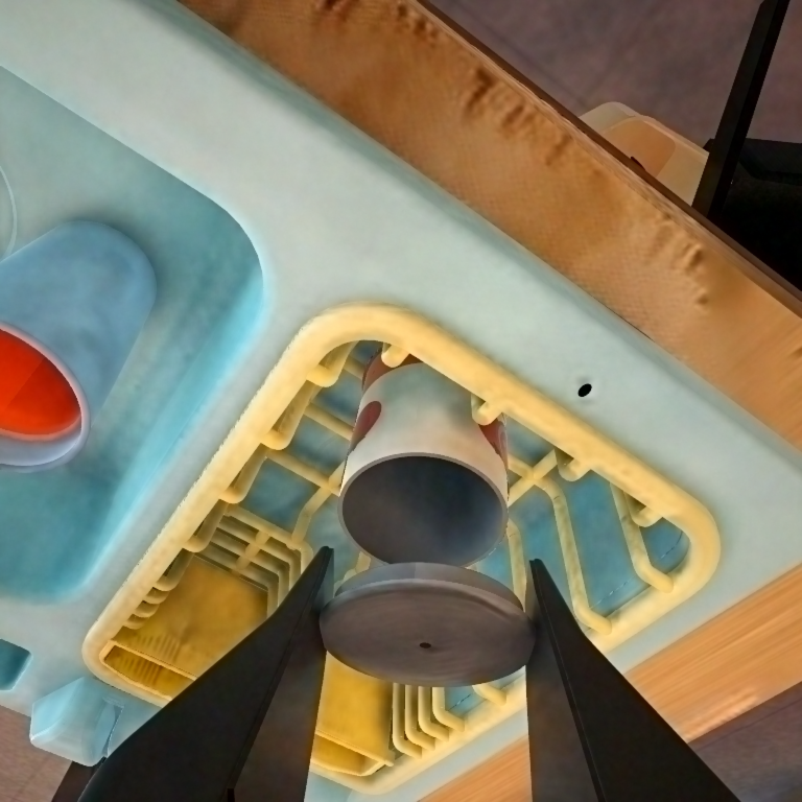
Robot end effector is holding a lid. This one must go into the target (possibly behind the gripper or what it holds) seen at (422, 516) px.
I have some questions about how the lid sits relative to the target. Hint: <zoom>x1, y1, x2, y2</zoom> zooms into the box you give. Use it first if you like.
<zoom>240, 300, 680, 740</zoom>
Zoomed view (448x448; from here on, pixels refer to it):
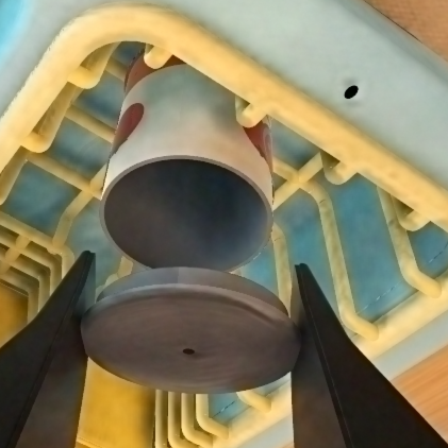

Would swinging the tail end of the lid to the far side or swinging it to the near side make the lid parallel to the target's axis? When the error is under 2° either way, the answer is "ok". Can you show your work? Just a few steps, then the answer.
Leading end at [191, 317]
10 mm back along its center line: [188, 362]
If it were straight, that would be at [188, 357]
The difference has a component of 5.3 px to the far side
At about 2.97 px/mm, that's 5.3 / 2.97 = 1.8 mm
Its tail end leans asin(1.8 / 10) = 10° that way, so its leading end points to the near side
Final answer: near side

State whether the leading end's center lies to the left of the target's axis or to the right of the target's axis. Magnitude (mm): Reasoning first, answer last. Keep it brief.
Leading end at [191, 317], target at [185, 220]
Gap along the axis ≈ 35.4 mm
Pushed straight in, it lands at [198, 201]
Its miss has a component of 12.1 px right
Scale that way ≈ 3.97 px/mm
Offset = 12.1 / 3.97 = 3.0 mm
Final answer: 3.0 mm right

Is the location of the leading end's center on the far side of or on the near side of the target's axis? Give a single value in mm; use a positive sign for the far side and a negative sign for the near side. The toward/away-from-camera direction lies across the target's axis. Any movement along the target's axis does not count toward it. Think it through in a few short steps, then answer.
Leading end at [191, 317], target at [185, 220]
Gap along the axis ≈ 35.4 mm
Pushed straight in, it lands at [198, 201]
Its miss has a component of 19.4 px to the near side
Scale that way ≈ 2.85 px/mm
Offset = 19.4 / 2.85 = 6.8 mm
Final answer: -6.8
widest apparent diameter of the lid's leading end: 195 px
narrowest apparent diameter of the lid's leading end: 93 px
